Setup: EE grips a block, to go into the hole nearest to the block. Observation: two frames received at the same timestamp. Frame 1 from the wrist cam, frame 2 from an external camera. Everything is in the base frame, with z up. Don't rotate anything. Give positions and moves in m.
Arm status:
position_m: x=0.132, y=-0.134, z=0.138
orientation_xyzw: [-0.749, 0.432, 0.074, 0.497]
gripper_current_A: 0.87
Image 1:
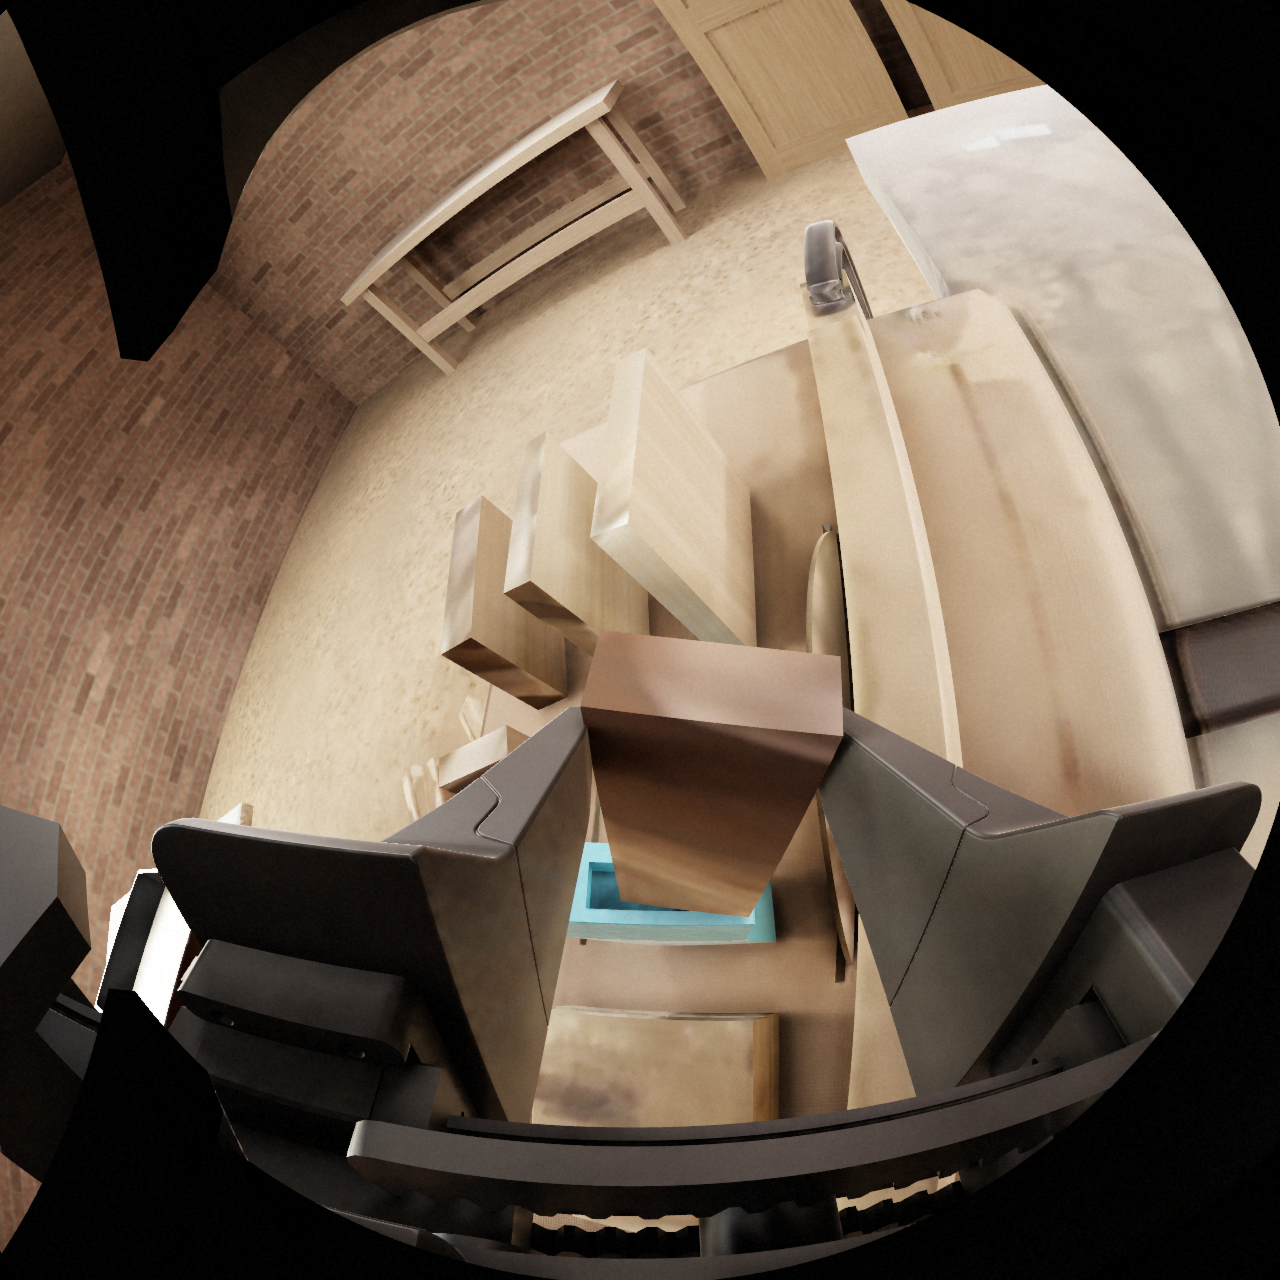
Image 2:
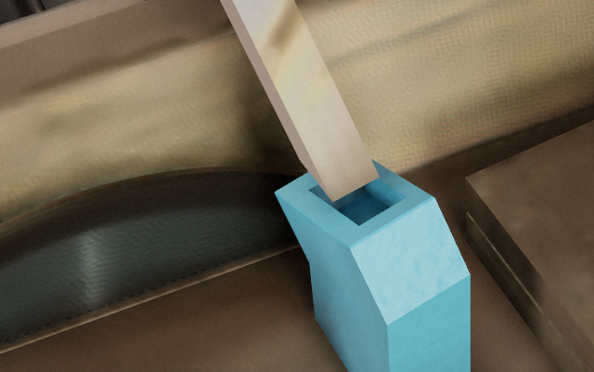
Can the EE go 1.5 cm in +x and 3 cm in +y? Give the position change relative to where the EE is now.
x=0.015, y=0.030, z=0.000
